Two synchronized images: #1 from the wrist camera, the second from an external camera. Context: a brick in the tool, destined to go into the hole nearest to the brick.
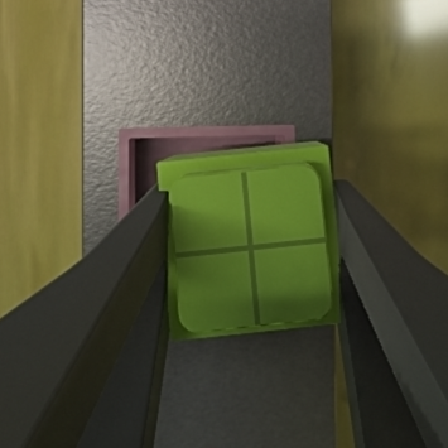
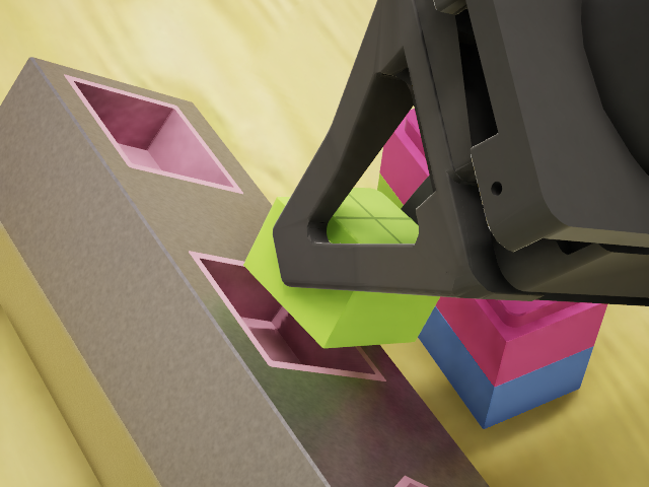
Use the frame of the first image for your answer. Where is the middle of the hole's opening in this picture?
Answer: (208, 214)
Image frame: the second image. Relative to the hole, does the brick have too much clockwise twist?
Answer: No.
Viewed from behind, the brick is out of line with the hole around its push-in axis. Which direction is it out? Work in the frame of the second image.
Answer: Counterclockwise
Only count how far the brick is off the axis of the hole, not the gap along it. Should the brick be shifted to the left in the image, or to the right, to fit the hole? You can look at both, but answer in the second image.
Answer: It should be shifted to the left.
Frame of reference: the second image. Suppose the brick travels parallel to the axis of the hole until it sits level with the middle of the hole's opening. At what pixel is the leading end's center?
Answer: (315, 322)
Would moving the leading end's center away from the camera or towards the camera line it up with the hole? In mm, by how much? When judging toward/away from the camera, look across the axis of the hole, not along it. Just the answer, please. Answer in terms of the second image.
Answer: 6.7 mm towards
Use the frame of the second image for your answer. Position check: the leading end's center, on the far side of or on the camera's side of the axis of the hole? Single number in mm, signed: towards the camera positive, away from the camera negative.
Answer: -6.7
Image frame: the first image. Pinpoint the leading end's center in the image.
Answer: (252, 222)
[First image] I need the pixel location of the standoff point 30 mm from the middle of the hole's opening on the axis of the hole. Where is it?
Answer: (215, 255)
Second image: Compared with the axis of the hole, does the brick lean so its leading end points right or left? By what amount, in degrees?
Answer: 7° right
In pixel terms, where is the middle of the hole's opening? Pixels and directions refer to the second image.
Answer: (288, 316)
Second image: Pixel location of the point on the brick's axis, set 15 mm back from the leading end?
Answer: (357, 251)
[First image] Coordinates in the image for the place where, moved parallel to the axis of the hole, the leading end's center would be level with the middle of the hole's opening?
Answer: (249, 215)
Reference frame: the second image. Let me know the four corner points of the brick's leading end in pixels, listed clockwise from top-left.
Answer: (242, 264), (335, 262), (415, 342), (323, 348)
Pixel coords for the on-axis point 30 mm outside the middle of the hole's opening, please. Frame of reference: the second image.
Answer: (359, 217)
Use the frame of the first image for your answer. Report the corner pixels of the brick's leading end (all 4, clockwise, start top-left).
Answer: (172, 155), (317, 140), (333, 290), (184, 306)
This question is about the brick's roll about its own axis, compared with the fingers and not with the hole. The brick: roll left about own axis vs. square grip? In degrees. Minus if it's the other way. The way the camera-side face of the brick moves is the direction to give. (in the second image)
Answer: -5
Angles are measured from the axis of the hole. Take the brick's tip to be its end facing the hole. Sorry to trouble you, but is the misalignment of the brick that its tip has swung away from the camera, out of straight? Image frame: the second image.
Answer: Yes
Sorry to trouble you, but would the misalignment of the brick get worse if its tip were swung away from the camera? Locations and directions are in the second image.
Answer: Yes
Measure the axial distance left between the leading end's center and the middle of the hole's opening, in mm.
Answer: 6.0
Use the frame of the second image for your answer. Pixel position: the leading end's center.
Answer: (329, 303)
